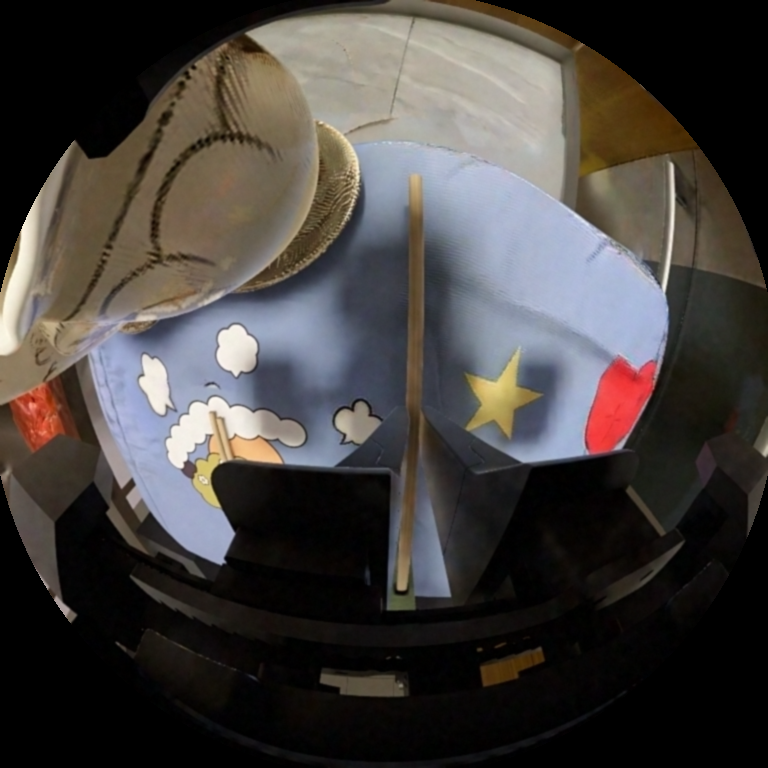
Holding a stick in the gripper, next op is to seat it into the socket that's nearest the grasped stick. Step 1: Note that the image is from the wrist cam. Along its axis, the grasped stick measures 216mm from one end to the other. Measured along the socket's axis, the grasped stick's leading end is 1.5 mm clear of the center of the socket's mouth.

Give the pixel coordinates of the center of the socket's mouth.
[401, 588]

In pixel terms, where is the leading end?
[401, 587]

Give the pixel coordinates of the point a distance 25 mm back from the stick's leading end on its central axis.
[403, 567]

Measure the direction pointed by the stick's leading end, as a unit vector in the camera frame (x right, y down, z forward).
[0.00, 0.96, 0.29]

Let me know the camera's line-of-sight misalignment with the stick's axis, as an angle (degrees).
30

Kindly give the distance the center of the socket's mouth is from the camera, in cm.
19.4 cm

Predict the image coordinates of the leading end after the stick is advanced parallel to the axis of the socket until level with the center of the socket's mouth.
[401, 587]

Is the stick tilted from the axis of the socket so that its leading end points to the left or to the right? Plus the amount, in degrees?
7° right

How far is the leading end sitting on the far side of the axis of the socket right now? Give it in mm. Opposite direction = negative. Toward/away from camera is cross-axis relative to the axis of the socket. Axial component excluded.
+1

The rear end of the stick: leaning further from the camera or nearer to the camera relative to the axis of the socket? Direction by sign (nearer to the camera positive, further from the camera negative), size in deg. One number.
-5

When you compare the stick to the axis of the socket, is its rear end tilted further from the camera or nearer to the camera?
further
